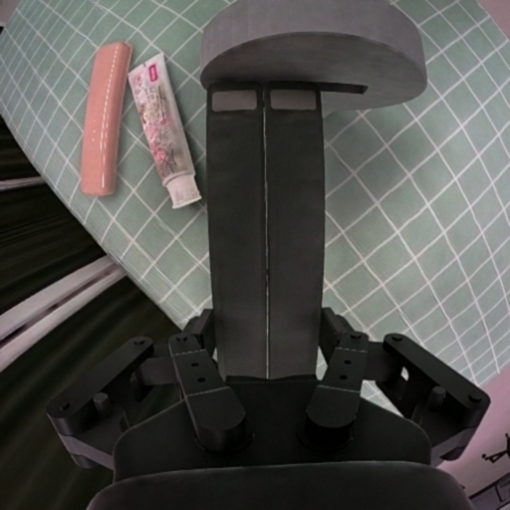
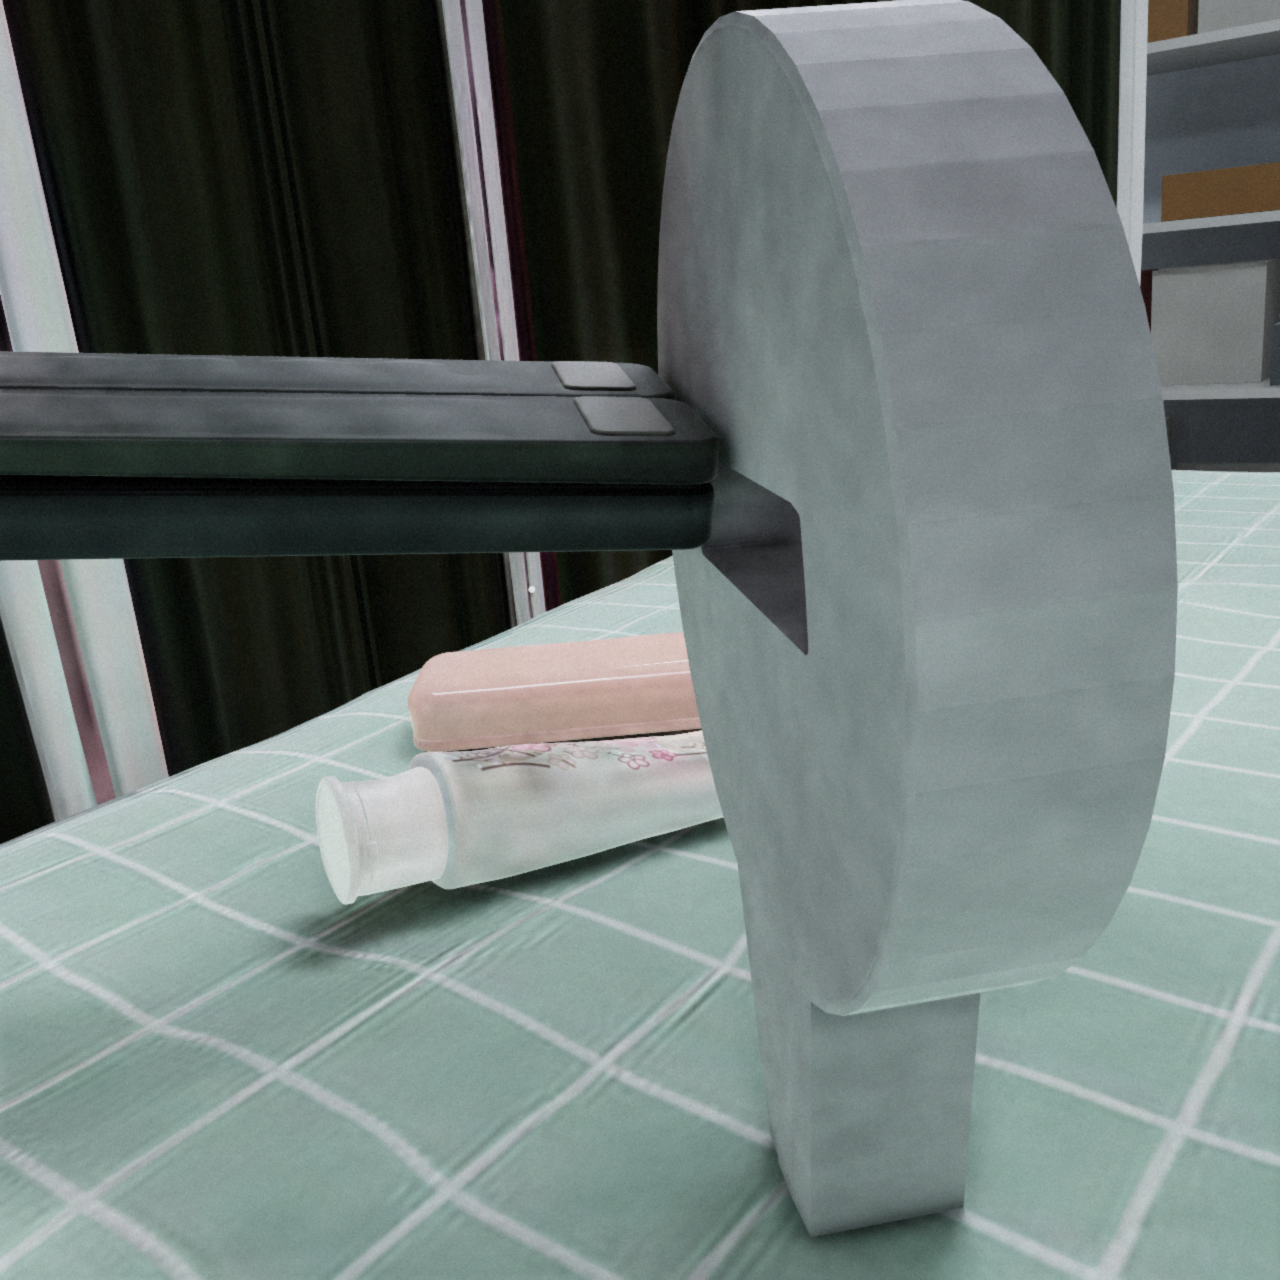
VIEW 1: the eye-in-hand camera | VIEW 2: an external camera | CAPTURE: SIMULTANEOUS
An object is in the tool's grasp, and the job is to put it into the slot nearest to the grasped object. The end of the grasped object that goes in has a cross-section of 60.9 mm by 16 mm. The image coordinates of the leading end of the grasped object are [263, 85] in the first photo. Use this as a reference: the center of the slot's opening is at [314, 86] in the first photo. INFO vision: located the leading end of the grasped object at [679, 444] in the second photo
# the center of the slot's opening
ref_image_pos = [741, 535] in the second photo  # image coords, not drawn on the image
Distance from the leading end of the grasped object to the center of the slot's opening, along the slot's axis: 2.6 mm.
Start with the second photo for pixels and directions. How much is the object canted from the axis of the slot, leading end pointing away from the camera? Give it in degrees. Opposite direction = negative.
2
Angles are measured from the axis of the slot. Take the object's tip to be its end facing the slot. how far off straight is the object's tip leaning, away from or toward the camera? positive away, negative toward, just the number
+2°
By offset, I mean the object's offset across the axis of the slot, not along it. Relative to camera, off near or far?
Far
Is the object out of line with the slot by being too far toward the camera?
No
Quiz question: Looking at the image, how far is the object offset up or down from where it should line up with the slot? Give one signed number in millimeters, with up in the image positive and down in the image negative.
+14 mm
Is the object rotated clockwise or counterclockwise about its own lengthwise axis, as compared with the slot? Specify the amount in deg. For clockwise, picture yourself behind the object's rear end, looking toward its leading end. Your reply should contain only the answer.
clockwise, 8°
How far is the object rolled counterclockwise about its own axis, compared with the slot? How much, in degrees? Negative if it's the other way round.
-8
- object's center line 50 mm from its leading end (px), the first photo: [265, 171]
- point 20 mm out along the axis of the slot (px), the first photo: [315, 118]
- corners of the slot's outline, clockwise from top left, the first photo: [258, 82], [370, 86], [362, 94], [262, 91]
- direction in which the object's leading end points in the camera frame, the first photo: [-0.02, -0.98, -0.19]
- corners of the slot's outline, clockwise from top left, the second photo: [693, 446], [800, 508], [808, 658], [701, 553]
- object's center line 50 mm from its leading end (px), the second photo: [355, 442]
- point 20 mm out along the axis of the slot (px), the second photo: [598, 552]
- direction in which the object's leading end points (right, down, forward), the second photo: [0.98, -0.02, 0.17]
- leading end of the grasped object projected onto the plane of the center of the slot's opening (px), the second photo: [696, 442]
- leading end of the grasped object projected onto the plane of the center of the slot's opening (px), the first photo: [263, 81]
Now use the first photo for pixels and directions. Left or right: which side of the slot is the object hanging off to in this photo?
left
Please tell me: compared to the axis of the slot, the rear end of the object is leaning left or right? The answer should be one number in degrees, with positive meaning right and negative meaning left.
1
